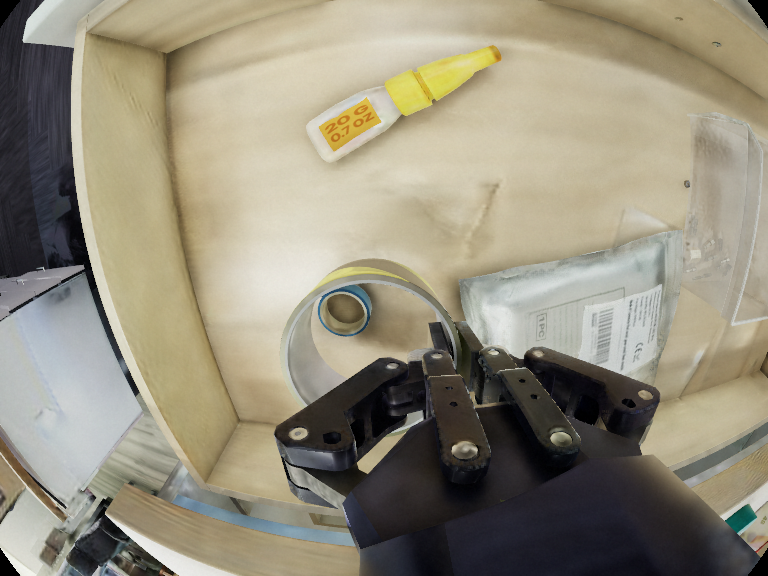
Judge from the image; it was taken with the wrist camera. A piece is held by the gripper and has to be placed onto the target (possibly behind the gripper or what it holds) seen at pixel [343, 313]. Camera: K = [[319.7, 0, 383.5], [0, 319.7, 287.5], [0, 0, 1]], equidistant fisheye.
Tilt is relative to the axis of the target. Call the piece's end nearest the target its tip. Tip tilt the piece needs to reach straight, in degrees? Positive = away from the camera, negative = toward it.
-11°
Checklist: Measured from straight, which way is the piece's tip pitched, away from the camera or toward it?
The tip is pitched 11° away from the camera.
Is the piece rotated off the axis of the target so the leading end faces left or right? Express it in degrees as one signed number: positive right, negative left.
-1
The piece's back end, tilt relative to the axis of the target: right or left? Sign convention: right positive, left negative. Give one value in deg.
1
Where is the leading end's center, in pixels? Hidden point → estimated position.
(373, 328)
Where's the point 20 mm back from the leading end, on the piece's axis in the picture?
(372, 340)
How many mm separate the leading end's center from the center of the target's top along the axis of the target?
9.9 mm
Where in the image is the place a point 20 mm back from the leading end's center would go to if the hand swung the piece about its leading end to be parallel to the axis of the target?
(369, 346)
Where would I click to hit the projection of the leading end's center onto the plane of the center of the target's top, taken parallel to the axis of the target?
(375, 320)
